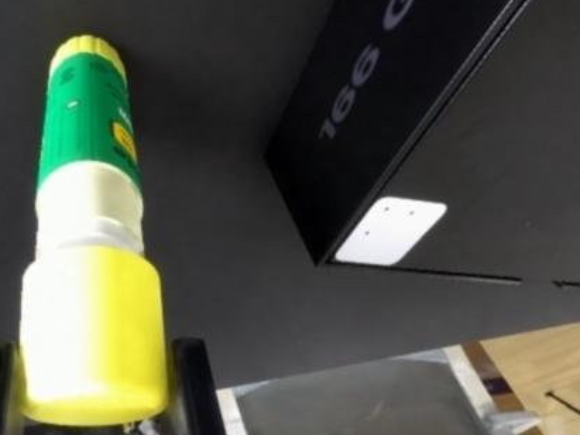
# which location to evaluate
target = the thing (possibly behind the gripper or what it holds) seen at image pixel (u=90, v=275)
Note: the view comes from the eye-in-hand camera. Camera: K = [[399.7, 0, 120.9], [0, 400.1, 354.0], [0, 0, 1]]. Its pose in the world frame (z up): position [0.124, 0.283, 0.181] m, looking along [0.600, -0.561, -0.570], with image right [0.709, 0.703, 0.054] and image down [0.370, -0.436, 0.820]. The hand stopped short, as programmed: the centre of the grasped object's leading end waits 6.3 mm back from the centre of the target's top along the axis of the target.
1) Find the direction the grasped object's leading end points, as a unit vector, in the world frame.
[-0.16, 0.18, -0.97]
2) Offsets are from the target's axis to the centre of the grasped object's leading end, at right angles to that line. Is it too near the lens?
Yes
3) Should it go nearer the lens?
No
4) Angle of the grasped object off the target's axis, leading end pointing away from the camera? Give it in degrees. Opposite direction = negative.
-14
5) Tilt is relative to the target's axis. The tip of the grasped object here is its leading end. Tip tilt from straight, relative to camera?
14° toward the camera.
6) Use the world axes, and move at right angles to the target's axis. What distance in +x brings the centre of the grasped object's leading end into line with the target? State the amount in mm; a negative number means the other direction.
1.6
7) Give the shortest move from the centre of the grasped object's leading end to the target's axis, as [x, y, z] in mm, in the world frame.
[1.6, -2.2, 0.0]
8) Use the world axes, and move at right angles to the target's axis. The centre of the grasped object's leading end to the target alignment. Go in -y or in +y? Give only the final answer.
-y
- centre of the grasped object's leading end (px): [92, 286]
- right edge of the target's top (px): [142, 275]
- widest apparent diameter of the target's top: 104 px
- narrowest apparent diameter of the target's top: 76 px
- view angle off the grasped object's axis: 59°
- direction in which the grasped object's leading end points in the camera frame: [-0.04, -0.93, 0.36]
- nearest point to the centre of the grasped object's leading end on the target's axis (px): [91, 294]
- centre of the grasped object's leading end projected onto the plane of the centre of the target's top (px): [91, 267]
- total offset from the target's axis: 2.7 mm
